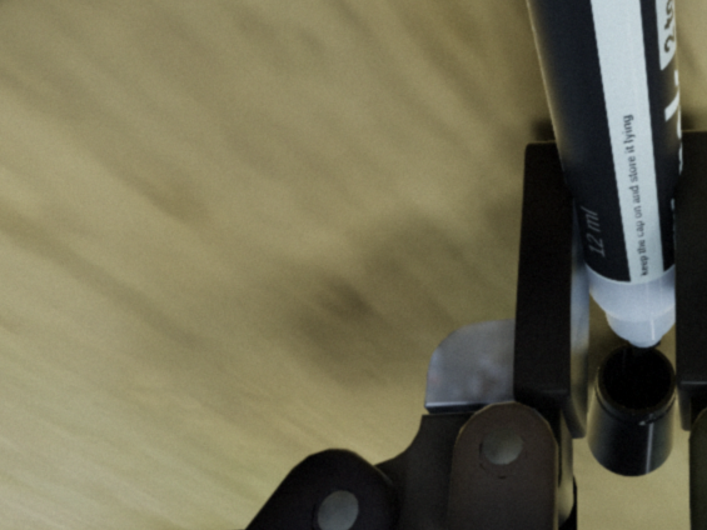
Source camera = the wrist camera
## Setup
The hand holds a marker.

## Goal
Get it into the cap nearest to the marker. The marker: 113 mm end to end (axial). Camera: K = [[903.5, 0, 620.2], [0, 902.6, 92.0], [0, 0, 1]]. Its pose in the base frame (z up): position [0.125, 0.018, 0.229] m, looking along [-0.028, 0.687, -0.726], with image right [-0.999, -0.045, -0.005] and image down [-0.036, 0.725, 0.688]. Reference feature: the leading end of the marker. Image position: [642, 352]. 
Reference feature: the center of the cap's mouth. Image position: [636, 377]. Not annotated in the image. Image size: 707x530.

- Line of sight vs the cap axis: 29°
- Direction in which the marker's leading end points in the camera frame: [0.09, 0.73, 0.68]
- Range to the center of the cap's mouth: 18.1 cm
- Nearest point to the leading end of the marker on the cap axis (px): [641, 336]
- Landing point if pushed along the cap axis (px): [637, 392]

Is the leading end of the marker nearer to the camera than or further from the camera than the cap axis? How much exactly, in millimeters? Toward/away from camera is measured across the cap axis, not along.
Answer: 3.1 mm nearer

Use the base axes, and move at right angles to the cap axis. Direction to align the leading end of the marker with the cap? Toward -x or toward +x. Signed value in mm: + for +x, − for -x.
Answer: 0.1

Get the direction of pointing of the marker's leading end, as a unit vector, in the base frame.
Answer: [-0.13, 0.99, 0.01]

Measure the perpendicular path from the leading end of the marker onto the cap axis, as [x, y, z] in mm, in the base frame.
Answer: [0.1, 0.0, -3.1]

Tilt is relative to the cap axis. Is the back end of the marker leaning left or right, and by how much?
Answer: Left, 8°

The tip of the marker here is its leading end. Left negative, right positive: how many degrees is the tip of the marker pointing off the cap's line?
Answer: 8°

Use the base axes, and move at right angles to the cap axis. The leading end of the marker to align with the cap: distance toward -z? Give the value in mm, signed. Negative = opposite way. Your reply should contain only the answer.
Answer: 3.1

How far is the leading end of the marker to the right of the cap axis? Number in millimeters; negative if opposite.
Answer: 0.4
